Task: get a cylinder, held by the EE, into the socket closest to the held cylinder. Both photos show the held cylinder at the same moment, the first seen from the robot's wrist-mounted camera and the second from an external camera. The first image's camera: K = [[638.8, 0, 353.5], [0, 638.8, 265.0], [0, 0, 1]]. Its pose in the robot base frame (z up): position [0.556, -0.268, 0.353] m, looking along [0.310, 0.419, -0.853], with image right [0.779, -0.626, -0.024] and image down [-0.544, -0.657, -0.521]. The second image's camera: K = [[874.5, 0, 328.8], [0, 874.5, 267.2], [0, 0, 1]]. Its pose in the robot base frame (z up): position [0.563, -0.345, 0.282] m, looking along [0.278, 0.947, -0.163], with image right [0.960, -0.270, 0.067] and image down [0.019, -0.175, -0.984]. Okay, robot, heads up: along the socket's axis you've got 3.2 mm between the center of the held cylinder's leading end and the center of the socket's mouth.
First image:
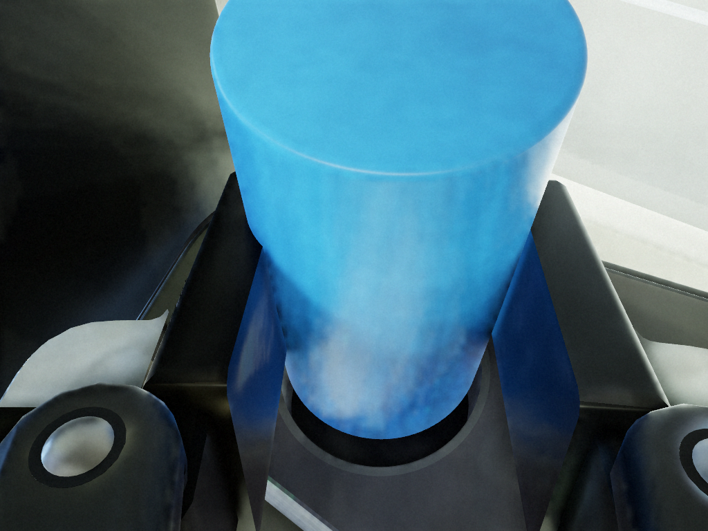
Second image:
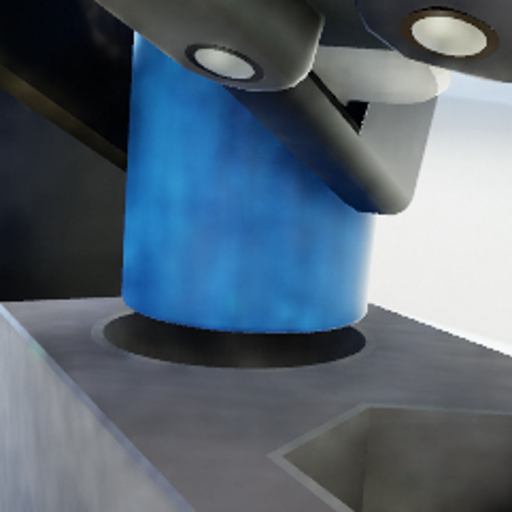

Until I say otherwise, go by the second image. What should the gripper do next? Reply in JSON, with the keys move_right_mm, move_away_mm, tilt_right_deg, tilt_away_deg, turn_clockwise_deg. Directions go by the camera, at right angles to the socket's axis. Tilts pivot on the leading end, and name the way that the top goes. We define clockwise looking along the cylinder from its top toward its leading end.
{"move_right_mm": -1.0, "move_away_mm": -1.8, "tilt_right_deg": -1, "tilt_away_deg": 0, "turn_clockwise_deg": 0}
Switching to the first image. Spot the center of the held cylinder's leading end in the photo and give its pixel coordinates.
(381, 345)
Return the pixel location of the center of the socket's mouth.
(380, 364)
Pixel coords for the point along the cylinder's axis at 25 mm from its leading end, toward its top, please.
(385, 263)
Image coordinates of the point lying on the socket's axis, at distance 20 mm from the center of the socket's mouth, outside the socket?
(382, 308)
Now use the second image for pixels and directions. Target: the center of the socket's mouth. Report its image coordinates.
(236, 332)
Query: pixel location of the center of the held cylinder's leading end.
(246, 305)
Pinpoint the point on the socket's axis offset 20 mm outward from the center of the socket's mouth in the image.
(244, 176)
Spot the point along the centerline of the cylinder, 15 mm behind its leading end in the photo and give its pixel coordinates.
(253, 190)
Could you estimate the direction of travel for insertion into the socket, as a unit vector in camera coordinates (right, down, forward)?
[-0.07, 0.98, 0.16]
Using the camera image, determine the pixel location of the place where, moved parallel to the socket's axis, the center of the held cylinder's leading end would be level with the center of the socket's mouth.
(244, 329)
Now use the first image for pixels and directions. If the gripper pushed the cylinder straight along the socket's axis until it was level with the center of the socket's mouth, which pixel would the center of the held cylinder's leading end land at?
(381, 353)
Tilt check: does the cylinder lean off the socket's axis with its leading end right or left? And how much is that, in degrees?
1° left
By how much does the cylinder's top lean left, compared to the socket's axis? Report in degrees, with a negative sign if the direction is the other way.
-1
